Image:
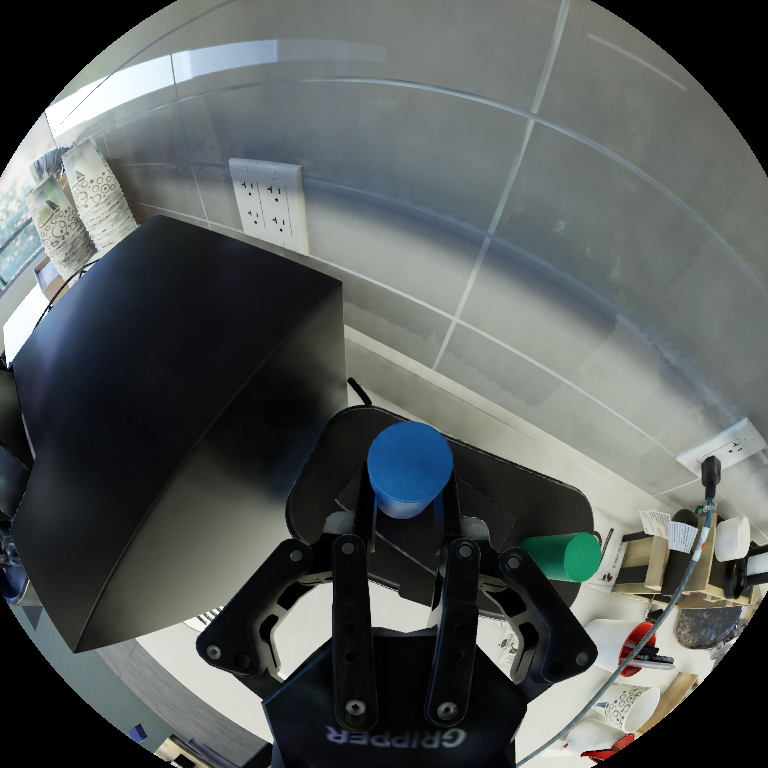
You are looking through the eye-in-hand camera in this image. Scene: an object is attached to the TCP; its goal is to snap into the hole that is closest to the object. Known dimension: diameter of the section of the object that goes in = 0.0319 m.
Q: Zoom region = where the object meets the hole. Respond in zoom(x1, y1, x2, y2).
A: zoom(330, 420, 460, 550)
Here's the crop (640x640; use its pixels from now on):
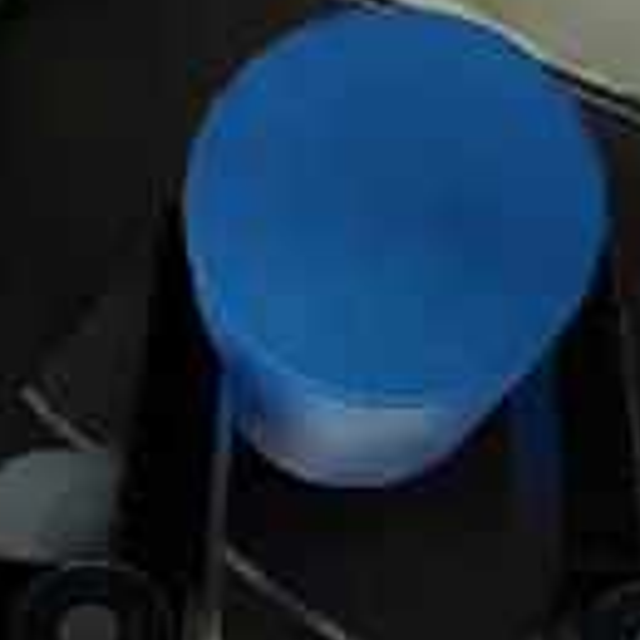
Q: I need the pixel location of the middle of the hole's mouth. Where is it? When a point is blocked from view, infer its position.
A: [328, 354]
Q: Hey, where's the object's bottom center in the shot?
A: [356, 351]
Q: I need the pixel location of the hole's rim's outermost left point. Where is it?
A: [182, 352]
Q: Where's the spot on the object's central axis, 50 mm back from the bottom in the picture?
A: [387, 241]
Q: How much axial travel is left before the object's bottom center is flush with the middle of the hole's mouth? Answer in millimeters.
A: Hard to tell when looking along the axis: probably 0 to 11 mm. A side view would settle it.
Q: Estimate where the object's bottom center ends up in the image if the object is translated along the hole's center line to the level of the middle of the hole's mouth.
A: [348, 359]
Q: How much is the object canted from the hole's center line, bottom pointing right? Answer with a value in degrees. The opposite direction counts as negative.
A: +5
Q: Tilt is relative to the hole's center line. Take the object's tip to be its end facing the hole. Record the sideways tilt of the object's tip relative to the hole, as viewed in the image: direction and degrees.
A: Right, 5°
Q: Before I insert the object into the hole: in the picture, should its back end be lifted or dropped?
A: Dropped
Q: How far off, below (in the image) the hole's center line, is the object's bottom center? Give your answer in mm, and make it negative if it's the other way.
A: +1
